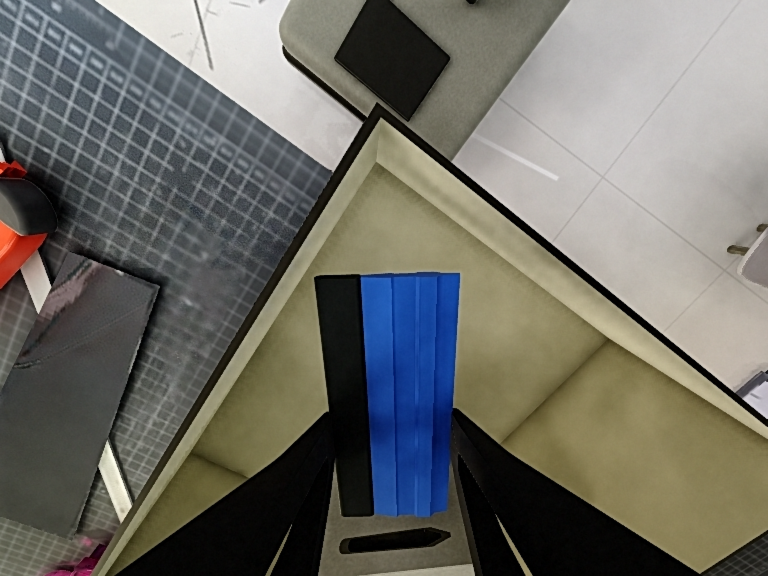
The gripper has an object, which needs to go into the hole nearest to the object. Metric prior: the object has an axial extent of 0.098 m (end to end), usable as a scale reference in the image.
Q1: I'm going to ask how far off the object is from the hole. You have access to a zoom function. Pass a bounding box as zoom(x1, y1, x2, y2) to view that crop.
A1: zoom(140, 156, 560, 576)
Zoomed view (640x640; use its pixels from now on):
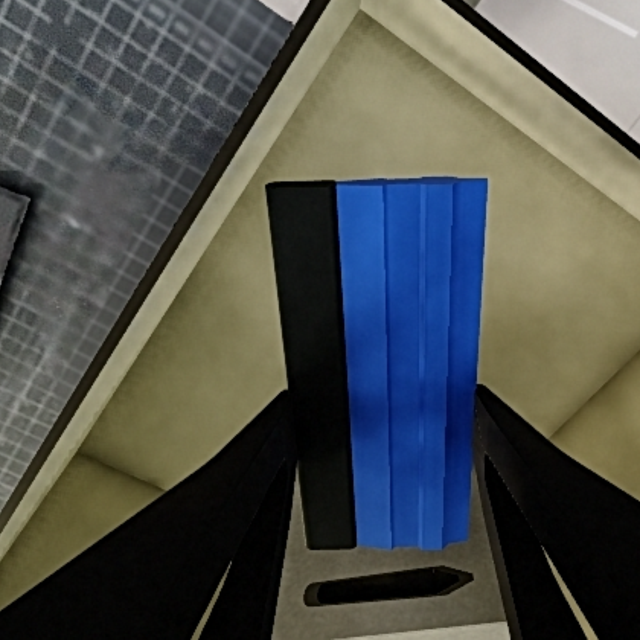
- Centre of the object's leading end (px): (386, 539)
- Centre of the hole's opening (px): (387, 586)
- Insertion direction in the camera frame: [0.17, 0.93, 0.32]
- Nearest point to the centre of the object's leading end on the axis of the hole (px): (369, 510)
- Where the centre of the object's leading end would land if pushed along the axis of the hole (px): (404, 617)
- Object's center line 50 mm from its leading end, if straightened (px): (351, 388)
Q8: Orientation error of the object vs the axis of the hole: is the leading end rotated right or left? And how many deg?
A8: Left, 7.8°
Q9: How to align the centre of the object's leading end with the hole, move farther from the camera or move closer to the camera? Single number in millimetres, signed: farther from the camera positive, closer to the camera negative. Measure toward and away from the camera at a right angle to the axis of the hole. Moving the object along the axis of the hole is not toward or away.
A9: 9.2
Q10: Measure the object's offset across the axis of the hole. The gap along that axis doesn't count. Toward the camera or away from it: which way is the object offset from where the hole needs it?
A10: Toward
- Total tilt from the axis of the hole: 8.0°
